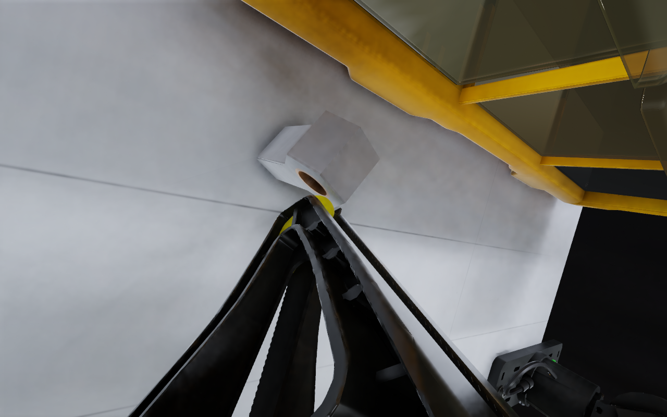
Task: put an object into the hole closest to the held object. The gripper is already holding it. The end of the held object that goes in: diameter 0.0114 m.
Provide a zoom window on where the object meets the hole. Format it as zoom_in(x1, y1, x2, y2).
zoom_in(280, 140, 400, 260)
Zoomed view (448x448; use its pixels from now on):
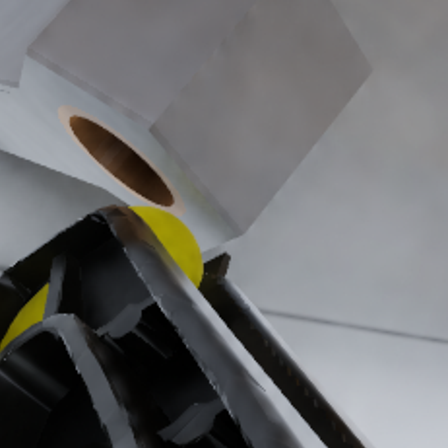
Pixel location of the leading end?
(178, 220)
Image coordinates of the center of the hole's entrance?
(121, 162)
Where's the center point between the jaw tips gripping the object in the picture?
(123, 284)
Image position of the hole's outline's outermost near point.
(130, 147)
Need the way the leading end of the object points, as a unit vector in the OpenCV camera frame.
[0.60, -0.77, 0.19]
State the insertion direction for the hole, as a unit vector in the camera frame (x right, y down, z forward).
[0.61, -0.76, 0.22]
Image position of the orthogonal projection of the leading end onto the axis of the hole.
(106, 180)
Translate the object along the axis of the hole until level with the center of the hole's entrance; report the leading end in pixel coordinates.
(193, 201)
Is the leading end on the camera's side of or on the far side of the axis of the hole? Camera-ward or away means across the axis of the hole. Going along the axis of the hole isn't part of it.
camera's side
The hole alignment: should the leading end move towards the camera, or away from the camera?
away
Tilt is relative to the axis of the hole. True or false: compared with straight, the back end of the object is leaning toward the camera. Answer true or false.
false
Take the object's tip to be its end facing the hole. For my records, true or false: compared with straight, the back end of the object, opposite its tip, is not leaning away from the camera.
False
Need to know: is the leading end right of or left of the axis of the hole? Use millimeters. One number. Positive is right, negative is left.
7.1
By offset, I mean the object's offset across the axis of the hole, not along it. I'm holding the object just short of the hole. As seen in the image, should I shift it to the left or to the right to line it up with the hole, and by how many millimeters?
To the left, 7.1 mm
